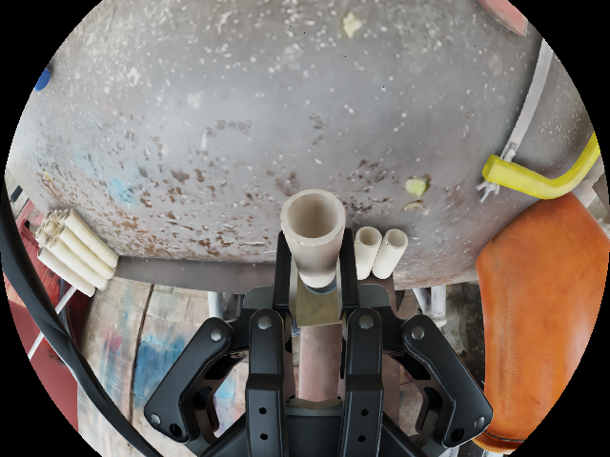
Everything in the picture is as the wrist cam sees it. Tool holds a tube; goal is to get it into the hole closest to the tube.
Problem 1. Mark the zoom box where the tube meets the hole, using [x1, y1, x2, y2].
[260, 200, 380, 320]
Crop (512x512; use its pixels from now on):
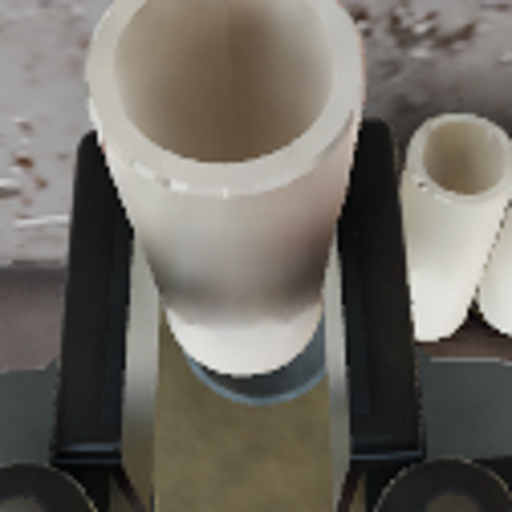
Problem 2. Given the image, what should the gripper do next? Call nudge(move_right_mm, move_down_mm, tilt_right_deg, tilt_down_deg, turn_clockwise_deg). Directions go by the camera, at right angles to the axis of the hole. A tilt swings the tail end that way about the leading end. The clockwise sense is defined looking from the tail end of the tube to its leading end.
nudge(2.3, -0.5, 0, 6, 0)
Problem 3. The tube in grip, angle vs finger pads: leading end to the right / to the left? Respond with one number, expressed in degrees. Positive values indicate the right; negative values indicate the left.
0
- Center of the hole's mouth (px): [261, 321]
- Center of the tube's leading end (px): [244, 299]
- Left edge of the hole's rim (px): [185, 323]
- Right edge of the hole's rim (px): [338, 319]
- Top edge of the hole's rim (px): [260, 247]
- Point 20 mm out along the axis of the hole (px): [260, 300]
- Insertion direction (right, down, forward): [0.08, 0.37, 0.92]
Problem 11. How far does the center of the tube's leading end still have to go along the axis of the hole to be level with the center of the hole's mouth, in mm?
Can't tell exactly when looking along the axis: probably 11 to 27 mm. A look from the side would help.
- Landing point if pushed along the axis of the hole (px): [247, 325]
